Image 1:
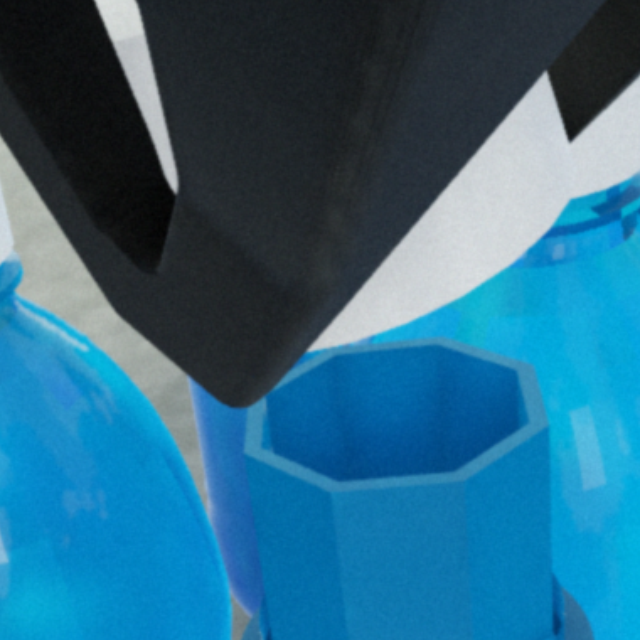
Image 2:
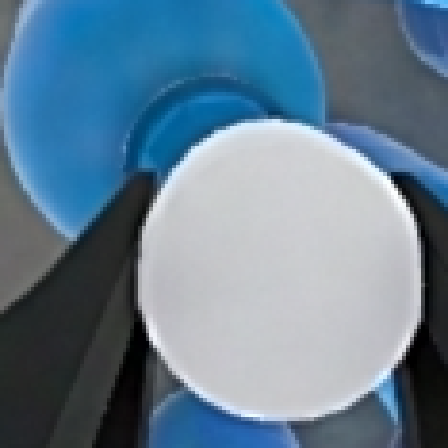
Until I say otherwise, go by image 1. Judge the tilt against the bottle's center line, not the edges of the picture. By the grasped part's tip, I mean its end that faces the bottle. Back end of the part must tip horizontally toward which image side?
Right
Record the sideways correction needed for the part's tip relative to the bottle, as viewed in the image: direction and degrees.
Left, 15°
